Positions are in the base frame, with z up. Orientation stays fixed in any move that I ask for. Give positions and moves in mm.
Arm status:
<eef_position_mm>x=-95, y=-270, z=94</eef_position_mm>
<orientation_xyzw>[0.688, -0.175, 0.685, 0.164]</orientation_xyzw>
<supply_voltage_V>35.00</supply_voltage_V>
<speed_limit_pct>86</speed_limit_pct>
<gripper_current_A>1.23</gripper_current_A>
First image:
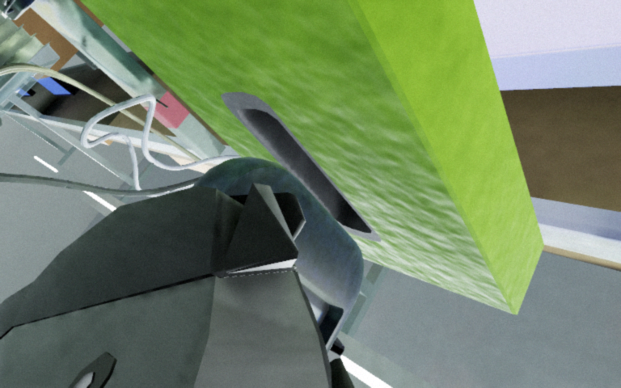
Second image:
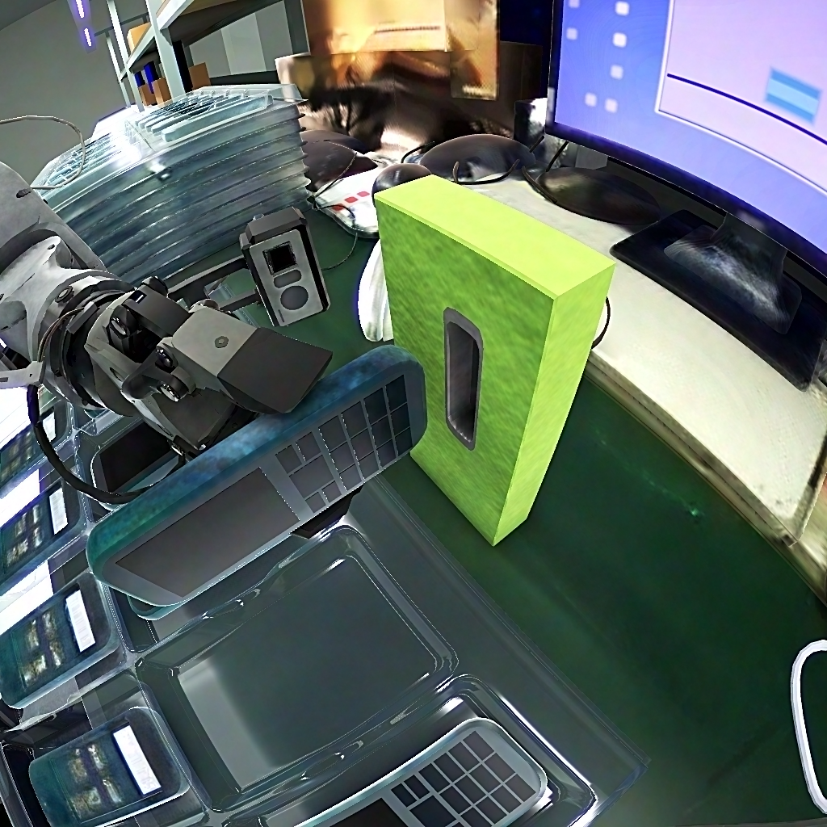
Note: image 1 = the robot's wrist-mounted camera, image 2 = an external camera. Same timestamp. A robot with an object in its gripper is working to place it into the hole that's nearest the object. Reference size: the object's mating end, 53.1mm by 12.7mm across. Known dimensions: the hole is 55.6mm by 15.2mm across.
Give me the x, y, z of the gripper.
x=-95, y=-270, z=94
